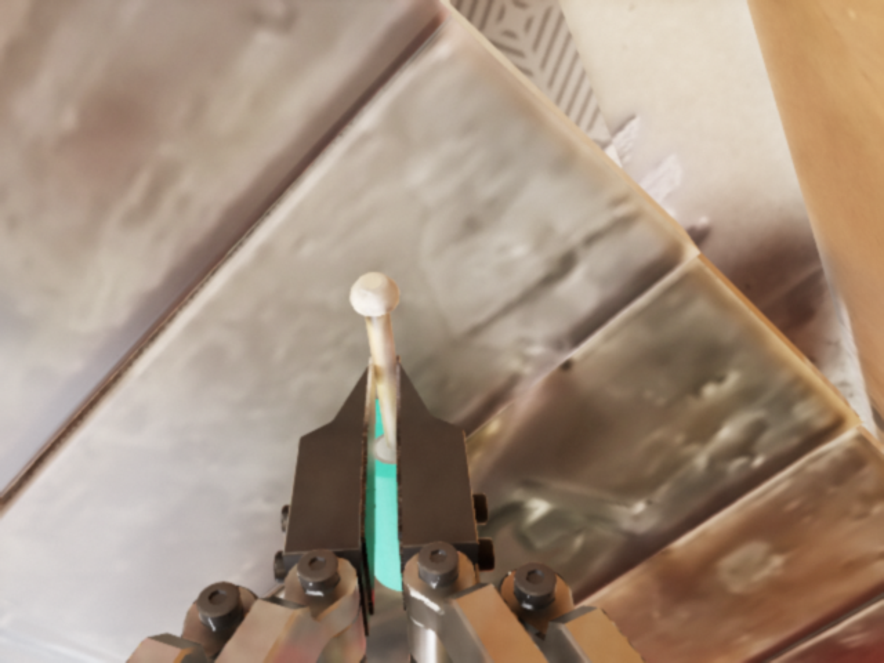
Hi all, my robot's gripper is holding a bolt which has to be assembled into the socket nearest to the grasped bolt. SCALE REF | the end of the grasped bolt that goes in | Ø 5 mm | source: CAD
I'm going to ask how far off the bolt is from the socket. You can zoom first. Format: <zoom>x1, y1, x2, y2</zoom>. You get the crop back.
<zoom>310, 310, 490, 490</zoom>
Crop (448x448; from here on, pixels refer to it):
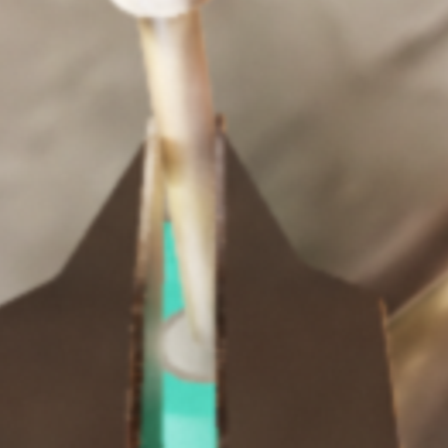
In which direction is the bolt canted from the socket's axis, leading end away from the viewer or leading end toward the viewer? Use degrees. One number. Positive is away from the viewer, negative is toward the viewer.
15
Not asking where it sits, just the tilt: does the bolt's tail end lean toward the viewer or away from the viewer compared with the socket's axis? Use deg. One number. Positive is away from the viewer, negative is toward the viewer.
-15
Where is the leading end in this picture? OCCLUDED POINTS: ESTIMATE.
(214,330)
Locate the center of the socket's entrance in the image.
(213,340)
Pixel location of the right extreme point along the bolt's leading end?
(240,326)
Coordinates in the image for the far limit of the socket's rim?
(208,307)
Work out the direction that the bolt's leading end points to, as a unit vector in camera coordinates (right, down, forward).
[0.04, 0.66, 0.75]
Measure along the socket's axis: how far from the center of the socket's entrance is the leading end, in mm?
1 mm
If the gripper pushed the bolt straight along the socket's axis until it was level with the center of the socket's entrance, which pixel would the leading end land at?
(216,340)
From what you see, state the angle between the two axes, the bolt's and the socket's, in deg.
15 degrees
